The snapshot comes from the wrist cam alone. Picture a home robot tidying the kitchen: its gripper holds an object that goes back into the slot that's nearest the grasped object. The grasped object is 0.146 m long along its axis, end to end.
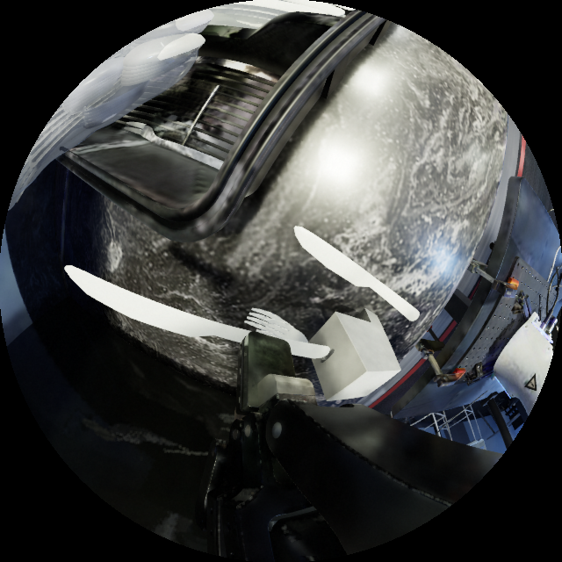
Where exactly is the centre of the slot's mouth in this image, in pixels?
(327,356)
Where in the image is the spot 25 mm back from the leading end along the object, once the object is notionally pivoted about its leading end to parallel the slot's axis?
(294,348)
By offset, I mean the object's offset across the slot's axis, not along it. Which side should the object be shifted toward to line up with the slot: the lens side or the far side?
the far side
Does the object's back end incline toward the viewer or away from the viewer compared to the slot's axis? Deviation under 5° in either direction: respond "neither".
neither
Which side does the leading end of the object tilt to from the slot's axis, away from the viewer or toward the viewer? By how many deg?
1° away
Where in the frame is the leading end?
(327,353)
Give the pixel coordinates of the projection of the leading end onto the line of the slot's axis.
(324,356)
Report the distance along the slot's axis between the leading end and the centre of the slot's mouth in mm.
2.8 mm
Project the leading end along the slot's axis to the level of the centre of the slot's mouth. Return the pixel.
(330,353)
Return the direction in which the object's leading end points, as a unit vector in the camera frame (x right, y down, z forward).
[0.84, 0.32, 0.43]
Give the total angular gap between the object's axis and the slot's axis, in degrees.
1
